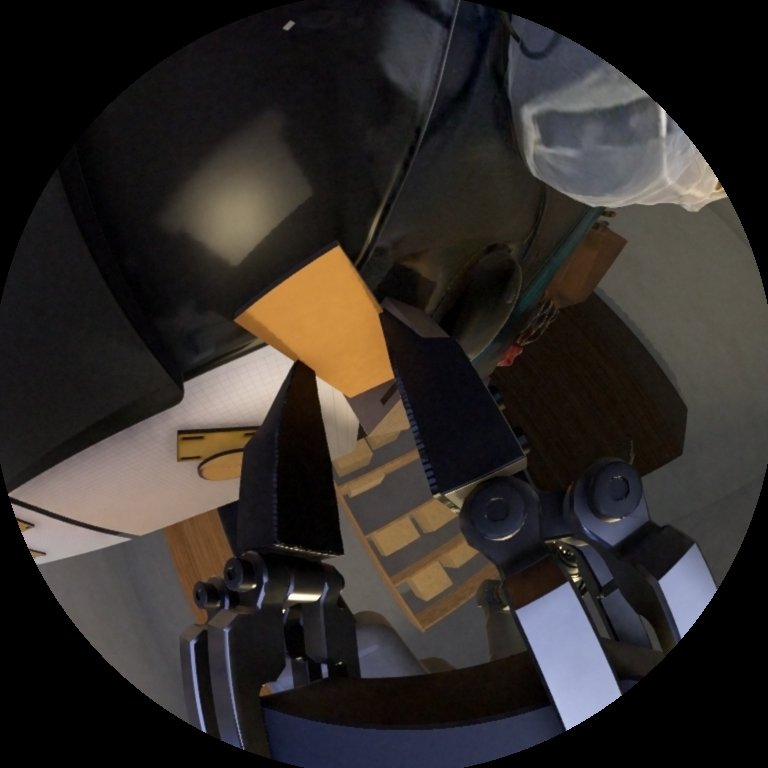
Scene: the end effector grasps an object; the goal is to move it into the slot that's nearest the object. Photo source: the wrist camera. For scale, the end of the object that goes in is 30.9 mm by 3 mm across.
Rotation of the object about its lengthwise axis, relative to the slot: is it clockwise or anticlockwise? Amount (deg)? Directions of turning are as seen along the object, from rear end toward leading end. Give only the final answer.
Clockwise, 13.0°

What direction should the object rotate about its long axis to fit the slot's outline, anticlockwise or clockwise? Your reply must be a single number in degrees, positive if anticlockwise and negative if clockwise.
13.0

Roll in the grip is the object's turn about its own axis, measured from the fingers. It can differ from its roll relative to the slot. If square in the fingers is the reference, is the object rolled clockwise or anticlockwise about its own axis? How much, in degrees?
Clockwise, 1.3°

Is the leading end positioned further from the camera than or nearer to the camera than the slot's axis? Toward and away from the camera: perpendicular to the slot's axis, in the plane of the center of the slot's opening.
Nearer

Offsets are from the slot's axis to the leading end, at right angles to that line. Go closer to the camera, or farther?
Farther.

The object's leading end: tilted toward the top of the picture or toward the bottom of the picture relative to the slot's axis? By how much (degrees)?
Down, 22.1°

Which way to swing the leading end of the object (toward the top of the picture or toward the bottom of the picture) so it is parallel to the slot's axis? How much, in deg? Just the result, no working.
Up, 22.1°

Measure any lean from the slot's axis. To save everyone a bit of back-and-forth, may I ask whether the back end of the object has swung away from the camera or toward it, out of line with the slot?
Toward

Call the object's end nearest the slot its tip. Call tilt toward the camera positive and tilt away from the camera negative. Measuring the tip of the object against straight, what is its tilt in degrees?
-16.6°
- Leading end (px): [382, 380]
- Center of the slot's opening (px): [399, 381]
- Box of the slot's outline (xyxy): [379, 353, 422, 405]
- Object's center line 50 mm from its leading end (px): [309, 306]
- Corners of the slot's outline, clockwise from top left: [417, 353], [422, 359], [383, 405], [379, 400]
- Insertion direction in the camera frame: [0.66, 0.00, 0.75]
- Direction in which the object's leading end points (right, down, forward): [0.38, 0.37, 0.85]
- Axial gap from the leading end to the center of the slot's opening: 19 mm
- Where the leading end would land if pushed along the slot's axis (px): [409, 381]
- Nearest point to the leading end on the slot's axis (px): [372, 380]
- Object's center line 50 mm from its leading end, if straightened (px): [265, 378]
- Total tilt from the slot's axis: 27.4°
